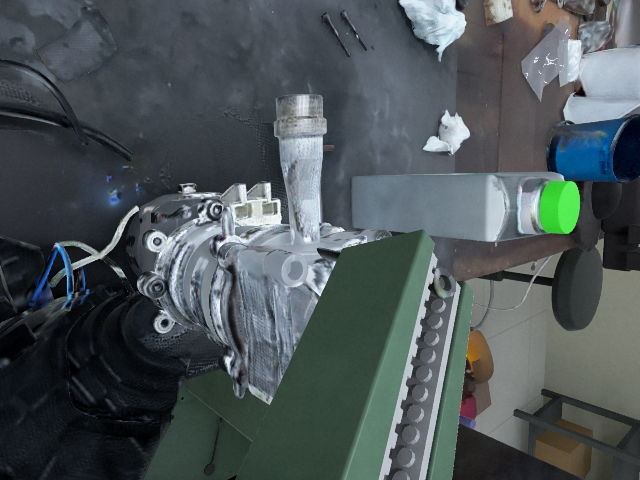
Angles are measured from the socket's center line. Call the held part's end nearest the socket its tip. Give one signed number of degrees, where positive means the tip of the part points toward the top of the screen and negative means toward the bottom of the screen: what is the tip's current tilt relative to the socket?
2
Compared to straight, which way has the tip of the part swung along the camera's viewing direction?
Away from the camera
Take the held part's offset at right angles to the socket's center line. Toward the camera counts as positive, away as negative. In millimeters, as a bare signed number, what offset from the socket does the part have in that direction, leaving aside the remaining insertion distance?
3.3
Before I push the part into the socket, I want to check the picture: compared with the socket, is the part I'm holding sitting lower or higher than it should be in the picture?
higher
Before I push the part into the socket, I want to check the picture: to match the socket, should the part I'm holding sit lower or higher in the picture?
lower
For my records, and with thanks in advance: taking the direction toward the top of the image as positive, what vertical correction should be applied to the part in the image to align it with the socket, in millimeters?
-7.3 mm
